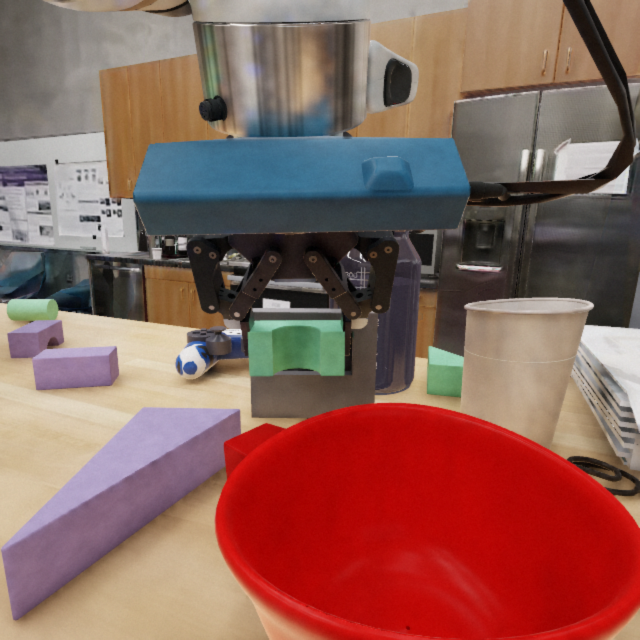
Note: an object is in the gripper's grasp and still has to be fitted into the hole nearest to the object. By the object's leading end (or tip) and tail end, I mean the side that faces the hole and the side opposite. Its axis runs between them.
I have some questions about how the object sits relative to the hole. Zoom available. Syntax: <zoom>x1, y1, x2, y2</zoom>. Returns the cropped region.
<zoom>200, 220, 390, 410</zoom>
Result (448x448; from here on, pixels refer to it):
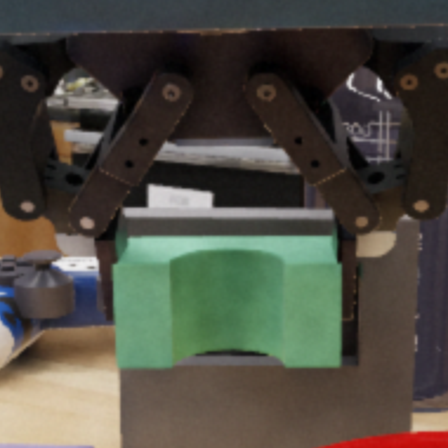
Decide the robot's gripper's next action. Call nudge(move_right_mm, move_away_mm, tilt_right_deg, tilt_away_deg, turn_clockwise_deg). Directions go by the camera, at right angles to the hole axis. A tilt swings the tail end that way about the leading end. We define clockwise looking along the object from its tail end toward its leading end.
nudge(10.9, 15.6, 0, -1, 1)
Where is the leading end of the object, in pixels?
[232, 285]
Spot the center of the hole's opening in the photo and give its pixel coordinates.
[258, 314]
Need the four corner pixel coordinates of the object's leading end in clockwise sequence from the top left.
[128, 236], [335, 235], [334, 333], [132, 334]
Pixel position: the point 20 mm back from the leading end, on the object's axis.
[230, 301]
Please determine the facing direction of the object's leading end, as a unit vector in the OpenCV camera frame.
[0.00, -0.23, 0.97]
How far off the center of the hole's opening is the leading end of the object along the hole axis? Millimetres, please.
Hard to tell from this far: probably 0 to 39 mm. A closer look would settle it.
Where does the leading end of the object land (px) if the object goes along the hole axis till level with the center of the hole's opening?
[235, 271]
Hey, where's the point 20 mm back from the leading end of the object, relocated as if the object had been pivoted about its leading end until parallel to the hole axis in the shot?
[229, 301]
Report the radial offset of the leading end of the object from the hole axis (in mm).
19.0 mm
